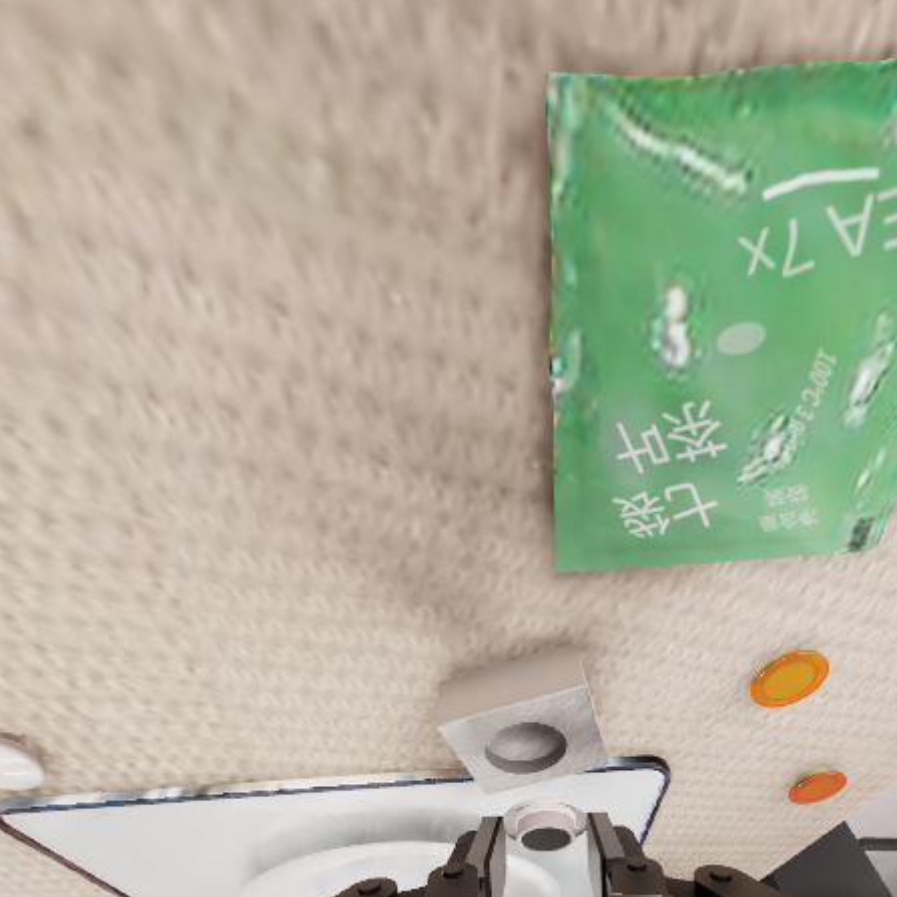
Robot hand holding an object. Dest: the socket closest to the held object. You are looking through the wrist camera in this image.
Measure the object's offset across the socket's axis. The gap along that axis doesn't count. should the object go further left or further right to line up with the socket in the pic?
further left
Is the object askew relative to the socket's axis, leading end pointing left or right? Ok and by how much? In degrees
right, 4 deg
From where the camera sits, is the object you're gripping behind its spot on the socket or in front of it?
Behind
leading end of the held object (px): (544, 810)
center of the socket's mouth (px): (526, 750)
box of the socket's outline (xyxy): [484, 722, 567, 774]
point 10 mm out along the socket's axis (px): (528, 772)
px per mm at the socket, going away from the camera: 1.7
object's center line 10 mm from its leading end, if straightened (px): (548, 837)
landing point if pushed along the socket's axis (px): (538, 757)
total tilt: 4 deg
